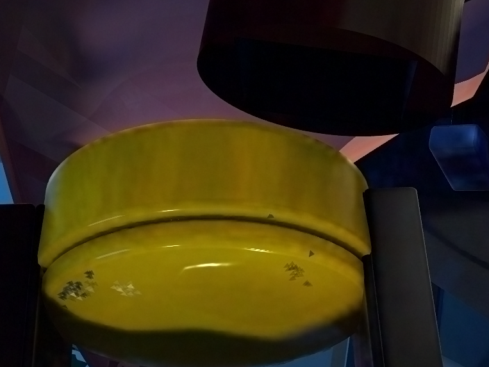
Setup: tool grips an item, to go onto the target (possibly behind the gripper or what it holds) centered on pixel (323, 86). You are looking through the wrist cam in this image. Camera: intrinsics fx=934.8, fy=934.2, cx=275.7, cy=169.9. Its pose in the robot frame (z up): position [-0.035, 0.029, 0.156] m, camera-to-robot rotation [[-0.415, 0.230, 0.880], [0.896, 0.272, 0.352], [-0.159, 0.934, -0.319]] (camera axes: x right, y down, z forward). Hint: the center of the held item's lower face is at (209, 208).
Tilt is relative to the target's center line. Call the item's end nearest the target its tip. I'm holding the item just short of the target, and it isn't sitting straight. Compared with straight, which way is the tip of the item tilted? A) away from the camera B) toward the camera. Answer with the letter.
A
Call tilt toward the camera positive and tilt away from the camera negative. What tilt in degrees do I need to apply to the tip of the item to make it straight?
+13°
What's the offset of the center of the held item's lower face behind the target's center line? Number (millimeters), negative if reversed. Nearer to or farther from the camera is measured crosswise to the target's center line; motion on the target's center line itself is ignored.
+7.3
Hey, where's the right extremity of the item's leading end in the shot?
(366, 211)
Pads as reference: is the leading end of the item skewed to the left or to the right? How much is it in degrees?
Right, 1°
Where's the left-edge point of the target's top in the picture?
(195, 64)
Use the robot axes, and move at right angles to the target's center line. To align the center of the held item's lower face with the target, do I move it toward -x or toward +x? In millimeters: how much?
-x, 10.8 mm
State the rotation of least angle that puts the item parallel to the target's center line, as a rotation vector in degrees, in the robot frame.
[5, 15, 0]
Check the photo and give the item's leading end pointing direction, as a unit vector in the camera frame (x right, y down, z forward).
[-0.03, -0.86, 0.51]
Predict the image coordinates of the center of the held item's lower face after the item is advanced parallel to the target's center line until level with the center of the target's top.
(231, 93)
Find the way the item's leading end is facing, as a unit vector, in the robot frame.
[0.27, -0.08, -0.96]
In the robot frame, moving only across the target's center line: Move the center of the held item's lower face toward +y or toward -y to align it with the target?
+y
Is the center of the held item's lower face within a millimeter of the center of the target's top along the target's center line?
No
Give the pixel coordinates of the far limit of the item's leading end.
(209, 274)
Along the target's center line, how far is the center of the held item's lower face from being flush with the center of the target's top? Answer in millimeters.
15.8 mm
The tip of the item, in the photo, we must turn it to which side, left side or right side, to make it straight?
right
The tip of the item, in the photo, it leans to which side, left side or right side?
left
